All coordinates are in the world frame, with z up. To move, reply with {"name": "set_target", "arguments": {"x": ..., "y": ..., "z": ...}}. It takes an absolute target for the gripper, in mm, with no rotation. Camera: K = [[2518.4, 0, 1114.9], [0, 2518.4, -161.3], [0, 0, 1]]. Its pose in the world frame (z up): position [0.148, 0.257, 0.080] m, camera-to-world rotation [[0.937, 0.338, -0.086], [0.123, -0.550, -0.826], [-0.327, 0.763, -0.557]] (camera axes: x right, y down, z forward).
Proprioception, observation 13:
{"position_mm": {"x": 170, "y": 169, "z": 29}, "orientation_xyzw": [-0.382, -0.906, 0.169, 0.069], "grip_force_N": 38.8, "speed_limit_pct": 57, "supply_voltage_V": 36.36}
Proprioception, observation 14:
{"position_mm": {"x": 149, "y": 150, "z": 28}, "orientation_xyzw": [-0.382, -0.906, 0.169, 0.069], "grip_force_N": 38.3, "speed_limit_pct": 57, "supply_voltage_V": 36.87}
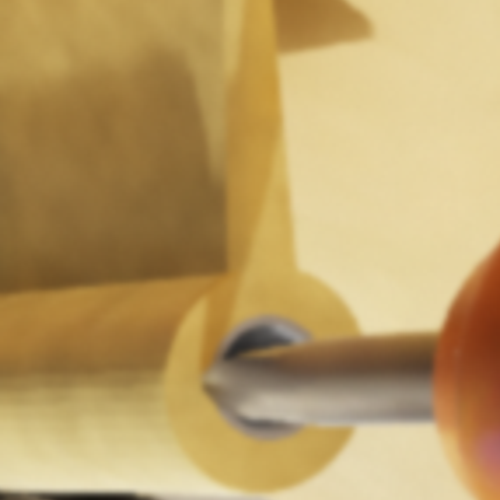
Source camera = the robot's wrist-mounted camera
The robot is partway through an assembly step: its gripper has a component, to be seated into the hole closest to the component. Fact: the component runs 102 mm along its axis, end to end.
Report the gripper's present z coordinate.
28
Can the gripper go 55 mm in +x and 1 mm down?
{"name": "set_target", "arguments": {"x": 204, "y": 150, "z": 27}}
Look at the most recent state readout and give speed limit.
57%
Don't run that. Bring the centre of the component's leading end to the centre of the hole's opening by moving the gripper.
{"name": "set_target", "arguments": {"x": 152, "y": 147, "z": 25}}
